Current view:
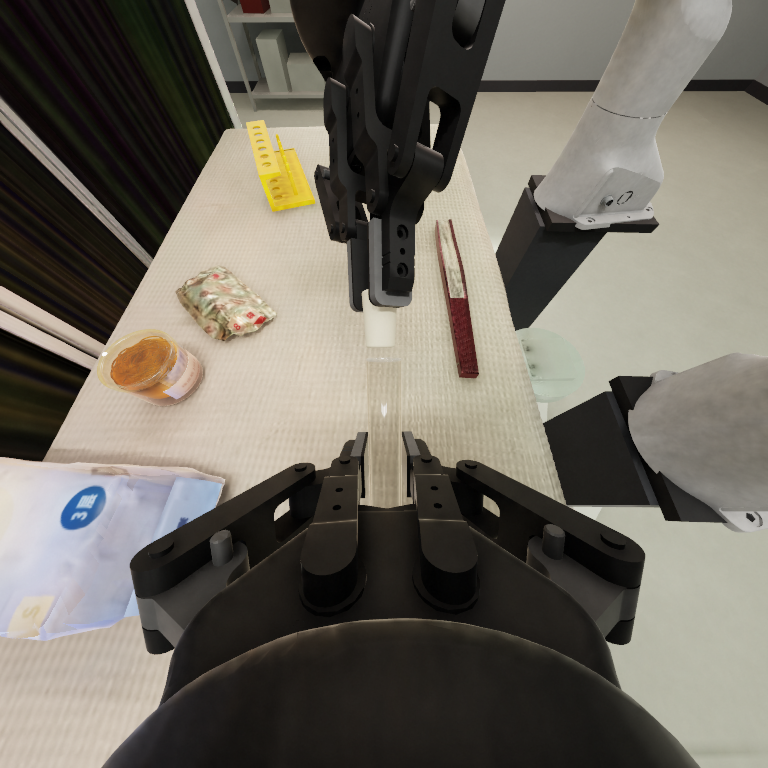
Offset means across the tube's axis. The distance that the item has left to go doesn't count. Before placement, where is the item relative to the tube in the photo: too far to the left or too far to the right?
It's too far to the left.

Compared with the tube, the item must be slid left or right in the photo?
Right

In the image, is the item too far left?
Yes
